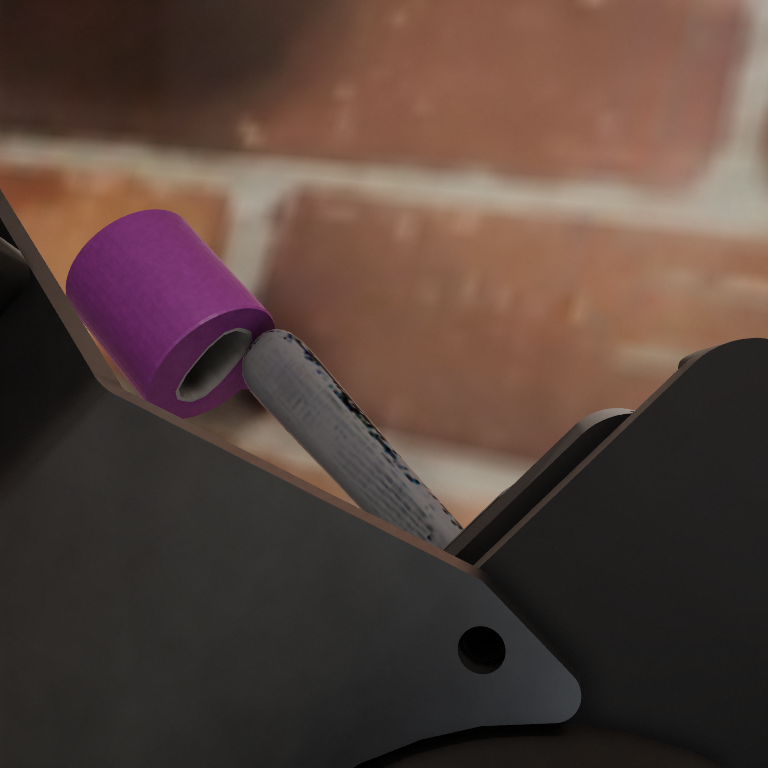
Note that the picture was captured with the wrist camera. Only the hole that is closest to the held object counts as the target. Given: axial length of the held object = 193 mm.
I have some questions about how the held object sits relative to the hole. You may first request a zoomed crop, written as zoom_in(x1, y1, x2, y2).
zoom_in(160, 270, 460, 570)
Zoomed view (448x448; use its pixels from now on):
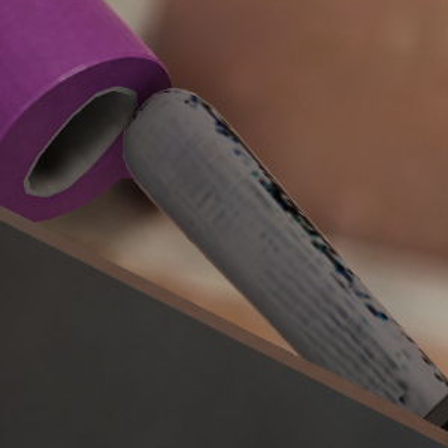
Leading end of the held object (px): (145, 112)
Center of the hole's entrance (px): (81, 142)
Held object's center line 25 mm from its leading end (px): (253, 232)
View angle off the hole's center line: 60 deg
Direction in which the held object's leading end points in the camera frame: [-0.64, -0.67, 0.39]
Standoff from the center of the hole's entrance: 1.8 mm
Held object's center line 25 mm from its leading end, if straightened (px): (252, 233)
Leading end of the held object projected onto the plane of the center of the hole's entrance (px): (138, 104)
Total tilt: 1 deg
